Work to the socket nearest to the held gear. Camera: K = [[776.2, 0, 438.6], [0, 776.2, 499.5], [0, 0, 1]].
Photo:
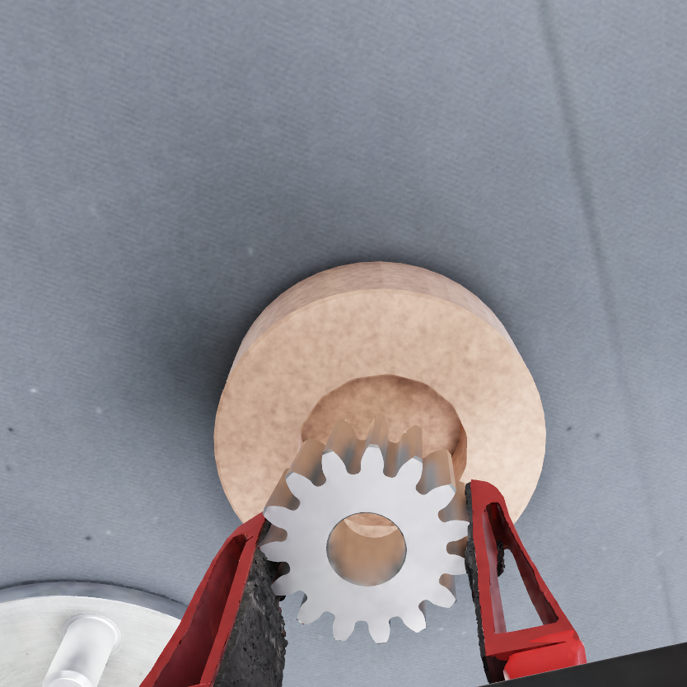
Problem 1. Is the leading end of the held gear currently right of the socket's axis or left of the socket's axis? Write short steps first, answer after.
Leading end at [373, 506], socket at [383, 454]
Gap along the axis ≈ 31.0 mm
Pushed straight in, it lands at [370, 445]
Its miss has a component of 12.4 px left
Scale that way ≈ 3.84 px/mm
Offset = 12.4 / 3.84 = 3.2 mm
Answer: left
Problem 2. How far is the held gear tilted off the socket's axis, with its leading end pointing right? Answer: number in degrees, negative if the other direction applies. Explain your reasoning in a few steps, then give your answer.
Leading end at [373, 506]
20 mm back along its center line: [368, 539]
If it were straight, that would be at [376, 556]
The difference has a component of 6.7 px left
At about 4.95 px/mm, that's 6.7 / 4.95 = 1.4 mm
Its tail end leans asin(1.4 / 20) = 4° that way, so its leading end points right
Answer: 4
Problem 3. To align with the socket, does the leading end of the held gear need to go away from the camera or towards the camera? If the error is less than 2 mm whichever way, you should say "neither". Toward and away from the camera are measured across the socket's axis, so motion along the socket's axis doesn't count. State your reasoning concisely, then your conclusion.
Leading end at [373, 506], socket at [383, 454]
Gap along the axis ≈ 31.0 mm
Pushed straight in, it lands at [370, 445]
Its miss has a component of 9.8 px towards the camera
Scale that way ≈ 3.43 px/mm
Offset = 9.8 / 3.43 = 2.9 mm
Answer: away
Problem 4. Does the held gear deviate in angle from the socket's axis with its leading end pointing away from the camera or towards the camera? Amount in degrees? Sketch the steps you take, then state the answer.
If it were straight, the held gear would be seen about 31° from end-on
It's seen about 20° from end-on
Its tail end leans 31 - 20 = 11° towards the camera, so its leading end points away from the camera
Answer: away, 11 degrees
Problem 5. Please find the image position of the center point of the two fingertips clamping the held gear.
[368, 500]
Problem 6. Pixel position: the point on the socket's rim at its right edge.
[468, 449]
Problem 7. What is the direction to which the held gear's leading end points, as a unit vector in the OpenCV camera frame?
[-0.03, -0.33, 0.94]
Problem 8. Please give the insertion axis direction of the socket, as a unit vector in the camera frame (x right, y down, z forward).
[-0.10, -0.50, 0.86]
